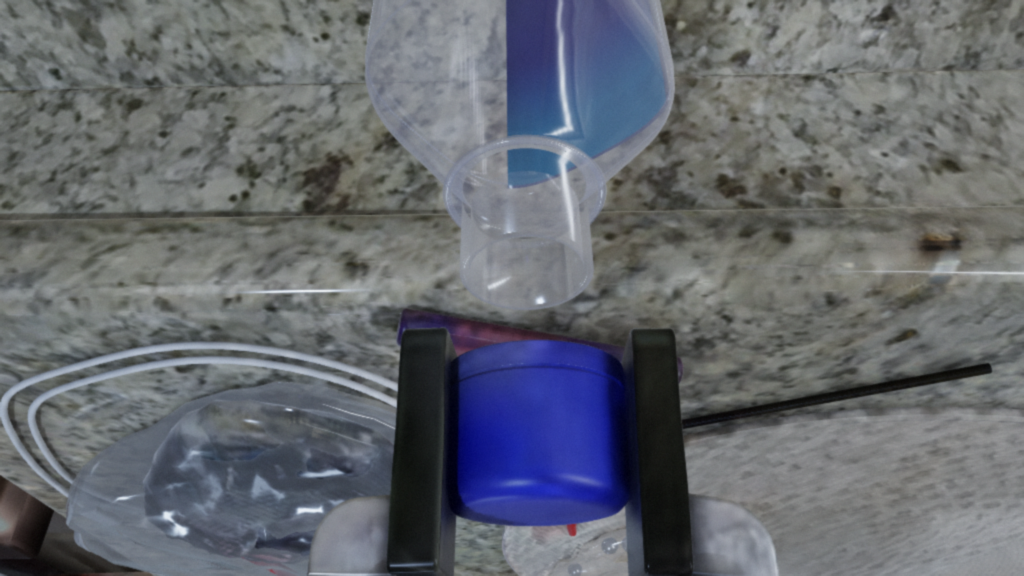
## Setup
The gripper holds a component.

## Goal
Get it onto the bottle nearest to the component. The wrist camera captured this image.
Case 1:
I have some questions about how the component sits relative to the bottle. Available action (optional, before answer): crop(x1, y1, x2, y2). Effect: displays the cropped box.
crop(310, 130, 730, 550)
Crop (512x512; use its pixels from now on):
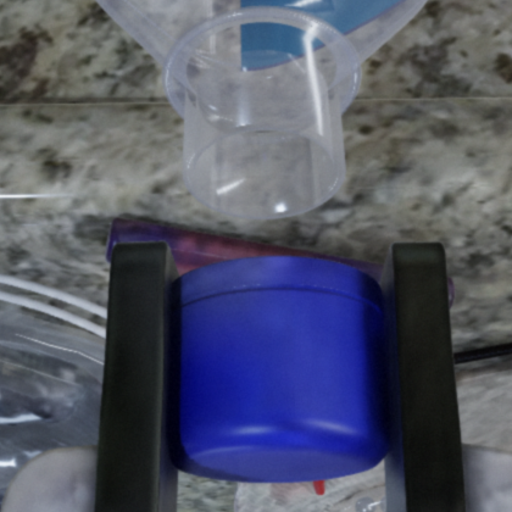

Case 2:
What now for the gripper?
Swing the component's back end 8 degrees toward the camera, pivoting on its leading end. Shift the component 1 mm left. Then push it straight on.

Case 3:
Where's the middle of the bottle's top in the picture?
(264, 174)

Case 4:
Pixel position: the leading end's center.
(272, 296)

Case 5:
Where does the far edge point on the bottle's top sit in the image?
(265, 220)

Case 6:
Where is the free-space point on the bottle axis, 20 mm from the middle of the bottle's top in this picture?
(266, 288)

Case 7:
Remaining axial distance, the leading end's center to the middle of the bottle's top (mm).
21 mm

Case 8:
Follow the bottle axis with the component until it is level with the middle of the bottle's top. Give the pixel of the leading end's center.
(269, 176)
